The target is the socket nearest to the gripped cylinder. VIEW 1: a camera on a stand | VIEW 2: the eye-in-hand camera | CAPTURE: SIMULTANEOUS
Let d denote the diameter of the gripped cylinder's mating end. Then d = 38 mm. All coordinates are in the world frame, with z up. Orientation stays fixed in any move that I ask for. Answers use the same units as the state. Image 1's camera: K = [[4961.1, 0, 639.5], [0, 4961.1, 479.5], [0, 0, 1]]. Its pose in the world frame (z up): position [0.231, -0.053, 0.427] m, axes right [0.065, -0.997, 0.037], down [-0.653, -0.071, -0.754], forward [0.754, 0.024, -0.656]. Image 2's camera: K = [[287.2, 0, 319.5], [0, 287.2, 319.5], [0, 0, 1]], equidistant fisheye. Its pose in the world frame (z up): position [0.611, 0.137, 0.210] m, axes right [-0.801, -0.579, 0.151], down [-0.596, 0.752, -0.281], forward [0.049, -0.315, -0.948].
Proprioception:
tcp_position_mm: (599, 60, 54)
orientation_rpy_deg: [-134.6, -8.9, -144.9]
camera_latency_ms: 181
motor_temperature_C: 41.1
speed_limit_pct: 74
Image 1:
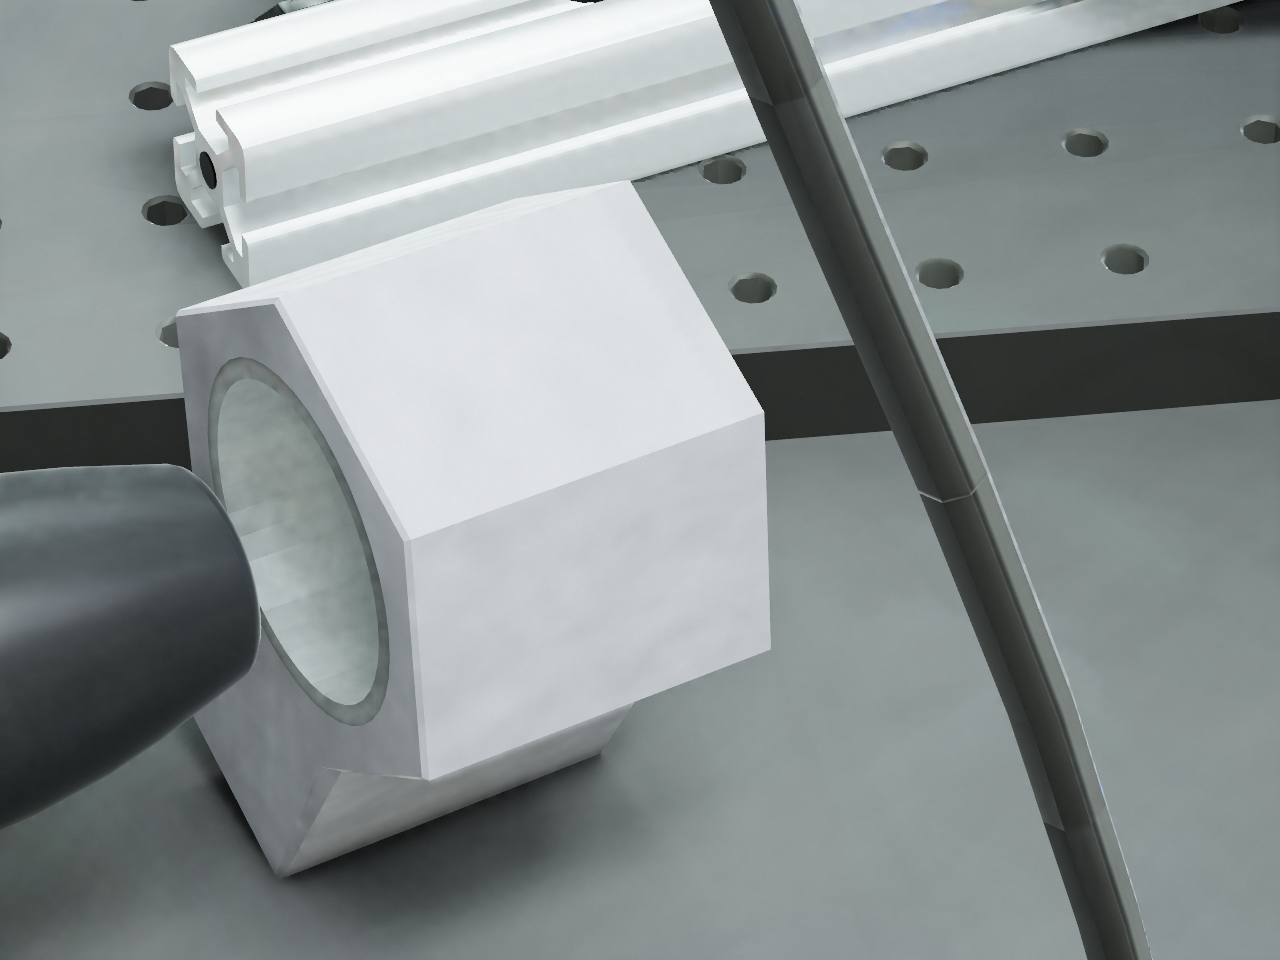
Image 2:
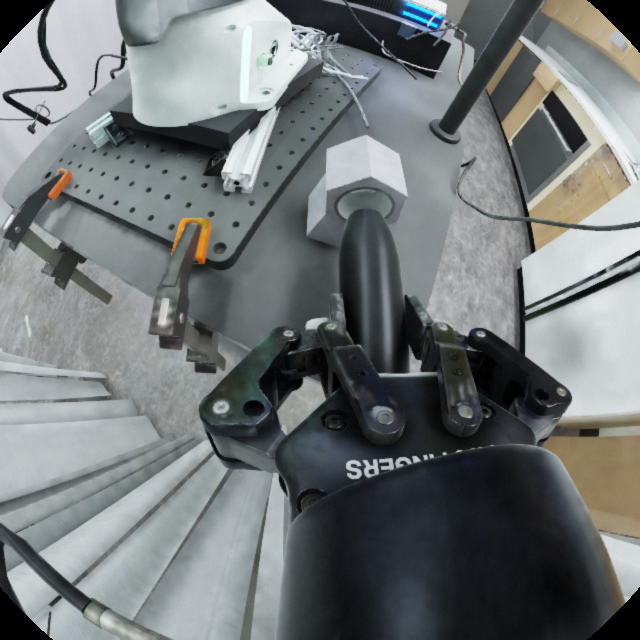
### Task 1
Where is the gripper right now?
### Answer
(599, 60, 54)
